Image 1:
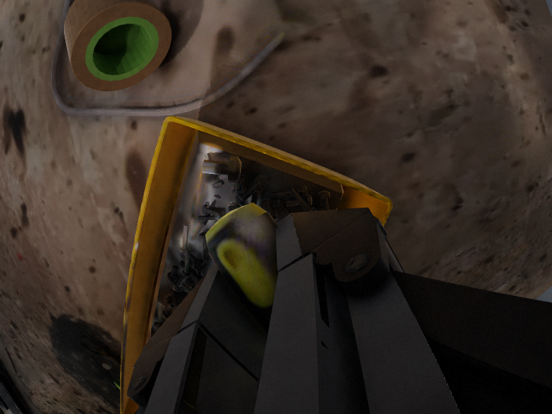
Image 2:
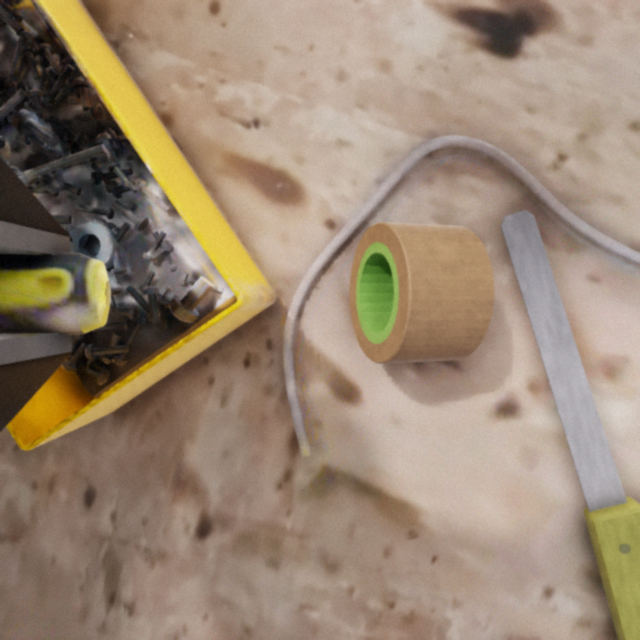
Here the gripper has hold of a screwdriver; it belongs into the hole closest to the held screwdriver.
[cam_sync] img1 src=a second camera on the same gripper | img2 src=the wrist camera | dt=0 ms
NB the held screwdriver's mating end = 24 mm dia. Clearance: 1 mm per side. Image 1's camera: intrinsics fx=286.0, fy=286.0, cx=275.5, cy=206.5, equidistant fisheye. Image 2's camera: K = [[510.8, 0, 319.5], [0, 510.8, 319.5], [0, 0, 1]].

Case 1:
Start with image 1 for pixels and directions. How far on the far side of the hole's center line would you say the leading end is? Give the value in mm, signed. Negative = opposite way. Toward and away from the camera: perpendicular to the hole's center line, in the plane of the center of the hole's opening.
+13.3

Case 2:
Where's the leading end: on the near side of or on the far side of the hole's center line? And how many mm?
13.3 mm to the far side

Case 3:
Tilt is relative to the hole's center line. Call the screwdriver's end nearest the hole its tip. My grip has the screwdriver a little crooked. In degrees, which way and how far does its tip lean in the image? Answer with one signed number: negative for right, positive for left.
2°

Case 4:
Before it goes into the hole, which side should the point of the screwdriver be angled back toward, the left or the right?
It should be angled back toward the right.

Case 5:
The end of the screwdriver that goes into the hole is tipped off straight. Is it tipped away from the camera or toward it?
toward

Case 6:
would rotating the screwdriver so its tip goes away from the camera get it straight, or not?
yes

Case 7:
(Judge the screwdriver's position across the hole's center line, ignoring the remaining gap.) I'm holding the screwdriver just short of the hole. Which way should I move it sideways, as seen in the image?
Left.
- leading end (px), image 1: (227,215)
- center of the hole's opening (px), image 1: (122,50)
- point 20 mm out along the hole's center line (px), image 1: (135,77)
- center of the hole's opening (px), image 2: (375,293)
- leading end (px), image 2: (108,293)
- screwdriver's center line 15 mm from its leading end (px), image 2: (53,294)
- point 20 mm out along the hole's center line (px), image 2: (316,293)
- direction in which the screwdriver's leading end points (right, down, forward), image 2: [0.98, -0.01, 0.20]
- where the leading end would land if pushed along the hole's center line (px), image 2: (358,293)
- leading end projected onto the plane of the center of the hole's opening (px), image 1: (140,65)

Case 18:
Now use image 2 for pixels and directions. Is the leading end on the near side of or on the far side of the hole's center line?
far side

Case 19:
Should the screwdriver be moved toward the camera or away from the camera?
toward the camera

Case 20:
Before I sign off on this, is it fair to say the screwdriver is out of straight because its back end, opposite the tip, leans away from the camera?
Yes
